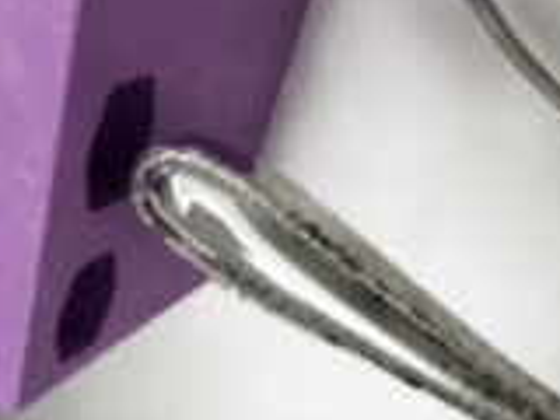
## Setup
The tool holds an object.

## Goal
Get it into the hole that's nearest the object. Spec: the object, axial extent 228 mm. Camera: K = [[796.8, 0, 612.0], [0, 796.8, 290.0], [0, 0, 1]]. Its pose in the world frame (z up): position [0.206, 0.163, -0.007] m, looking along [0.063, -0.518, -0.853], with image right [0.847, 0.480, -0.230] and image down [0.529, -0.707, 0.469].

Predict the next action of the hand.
Tilt the object's rear end 3 degrees toward the viewer, pivoting on its leading end. Shift the object 1.0 mm toward the viewer. Then push it straight in.
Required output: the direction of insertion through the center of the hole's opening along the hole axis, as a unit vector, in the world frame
[-1.00, 0.00, 0.00]
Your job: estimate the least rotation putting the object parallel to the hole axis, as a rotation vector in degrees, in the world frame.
[0, -1, 3]
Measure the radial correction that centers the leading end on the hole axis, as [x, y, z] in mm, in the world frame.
[0.0, 0.7, 0.6]
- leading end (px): [144, 161]
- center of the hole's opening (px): [120, 145]
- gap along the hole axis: 3.4 mm
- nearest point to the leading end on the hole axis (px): [141, 158]
